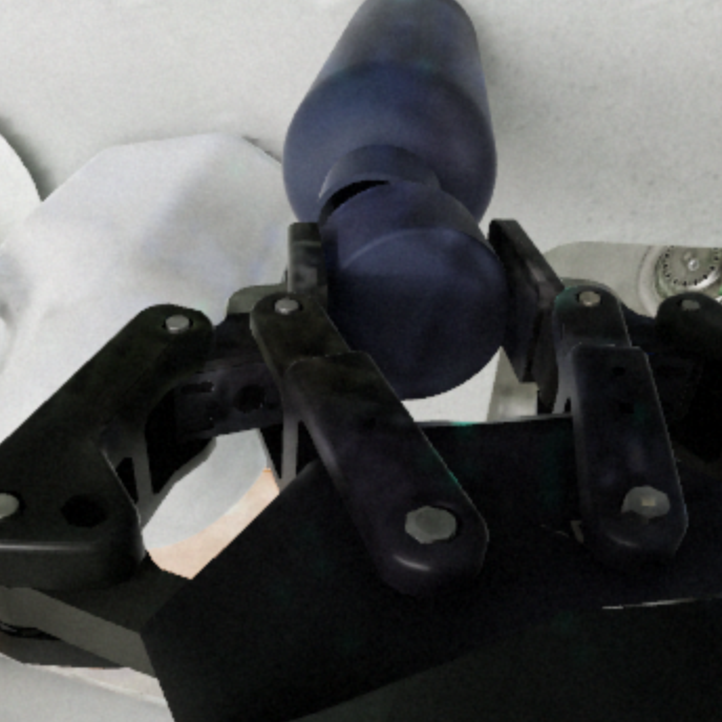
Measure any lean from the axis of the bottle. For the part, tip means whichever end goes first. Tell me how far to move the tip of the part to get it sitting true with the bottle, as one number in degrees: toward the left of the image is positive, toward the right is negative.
-12°

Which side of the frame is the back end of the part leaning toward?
Right

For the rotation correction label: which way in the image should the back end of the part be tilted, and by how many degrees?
Left, 12°

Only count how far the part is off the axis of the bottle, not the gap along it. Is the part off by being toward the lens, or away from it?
Toward the lens, 7 mm.

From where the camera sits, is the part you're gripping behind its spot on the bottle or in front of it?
In front

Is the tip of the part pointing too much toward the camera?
No

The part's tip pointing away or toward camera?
away

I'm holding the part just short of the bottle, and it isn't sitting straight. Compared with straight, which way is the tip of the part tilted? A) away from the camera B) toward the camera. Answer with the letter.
A

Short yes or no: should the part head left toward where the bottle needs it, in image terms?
Yes
